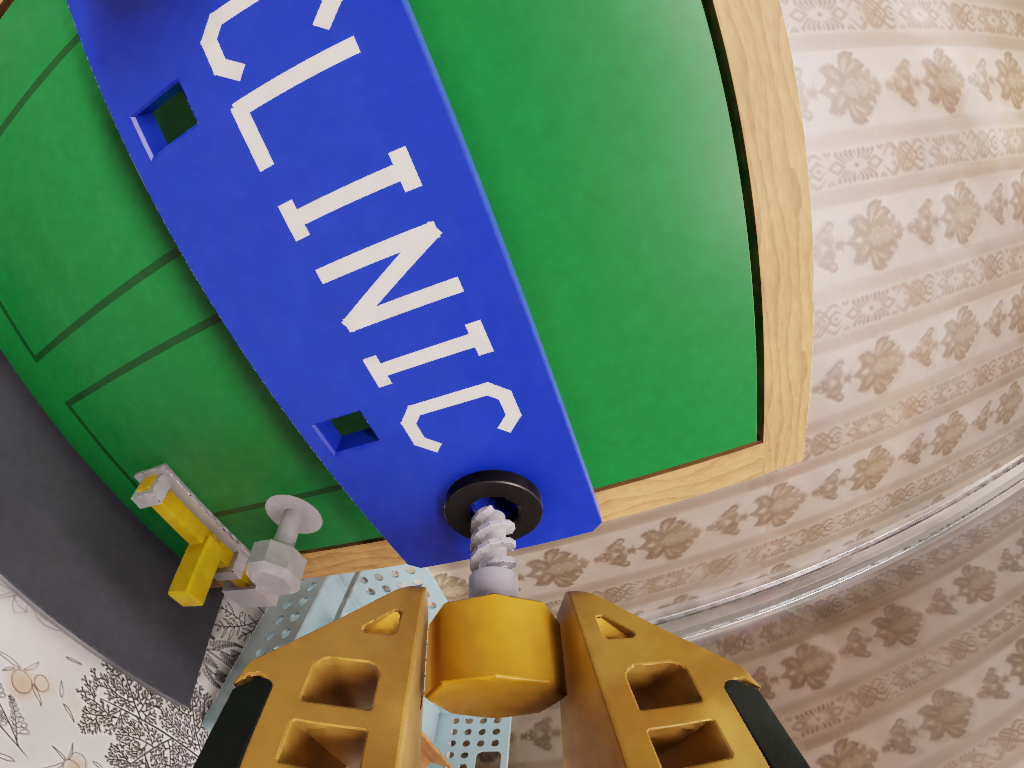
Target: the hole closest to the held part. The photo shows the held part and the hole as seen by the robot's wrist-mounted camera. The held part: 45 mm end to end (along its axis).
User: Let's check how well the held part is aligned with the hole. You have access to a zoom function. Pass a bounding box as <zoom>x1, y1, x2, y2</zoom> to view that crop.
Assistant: <zoom>410, 450, 620, 660</zoom>
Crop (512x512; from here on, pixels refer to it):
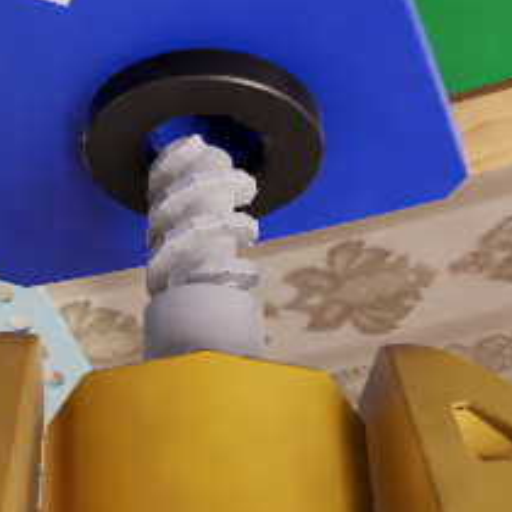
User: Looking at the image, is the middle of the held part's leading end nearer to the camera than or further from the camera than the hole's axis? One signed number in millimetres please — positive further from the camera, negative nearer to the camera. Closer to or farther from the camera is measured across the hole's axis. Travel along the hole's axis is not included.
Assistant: -2.7
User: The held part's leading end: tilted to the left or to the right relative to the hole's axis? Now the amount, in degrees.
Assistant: 0.6° left
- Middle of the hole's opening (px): [203, 158]
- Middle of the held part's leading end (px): [201, 162]
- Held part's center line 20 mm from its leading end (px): [203, 339]
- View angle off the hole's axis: 50.9°
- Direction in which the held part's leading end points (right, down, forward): [-0.04, -0.58, 0.82]
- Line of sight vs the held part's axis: 50.7°
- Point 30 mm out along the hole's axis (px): [204, 428]
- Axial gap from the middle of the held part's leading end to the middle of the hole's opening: 2.7 mm
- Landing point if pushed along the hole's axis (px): [201, 141]
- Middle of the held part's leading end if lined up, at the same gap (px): [203, 179]
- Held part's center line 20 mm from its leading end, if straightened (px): [201, 339]
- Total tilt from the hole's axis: 0.7°
